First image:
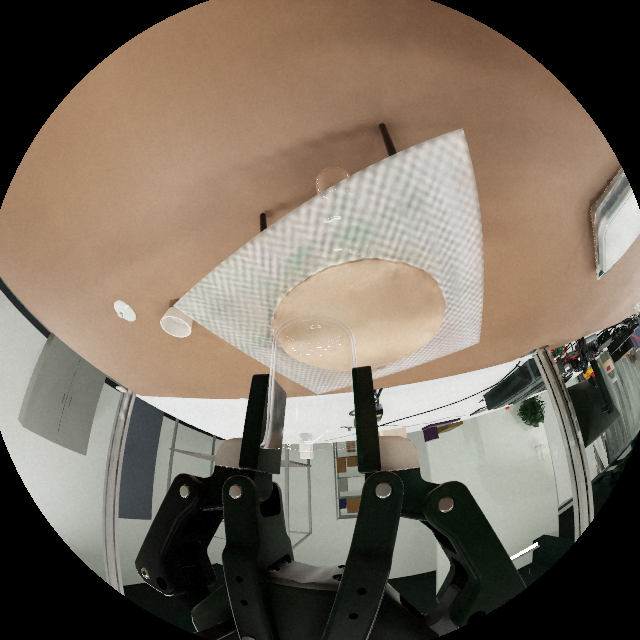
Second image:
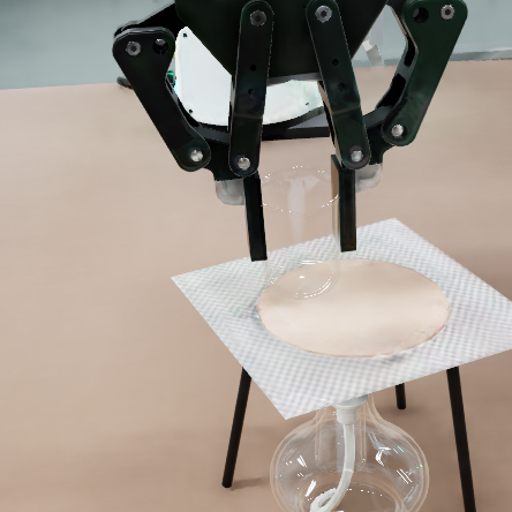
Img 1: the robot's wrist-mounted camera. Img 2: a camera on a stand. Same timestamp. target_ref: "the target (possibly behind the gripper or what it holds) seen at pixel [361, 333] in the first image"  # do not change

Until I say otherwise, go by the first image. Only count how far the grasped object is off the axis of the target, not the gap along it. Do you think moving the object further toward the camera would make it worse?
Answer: Yes

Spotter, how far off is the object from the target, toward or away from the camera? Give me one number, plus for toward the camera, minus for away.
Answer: +11 mm

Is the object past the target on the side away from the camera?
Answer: No

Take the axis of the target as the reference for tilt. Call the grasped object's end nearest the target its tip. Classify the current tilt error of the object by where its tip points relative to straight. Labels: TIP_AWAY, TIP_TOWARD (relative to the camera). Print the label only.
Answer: TIP_TOWARD

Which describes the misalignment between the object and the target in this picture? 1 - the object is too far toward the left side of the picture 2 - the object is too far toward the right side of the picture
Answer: 1

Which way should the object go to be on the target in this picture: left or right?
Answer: right

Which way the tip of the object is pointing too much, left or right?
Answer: It points too much to the right.
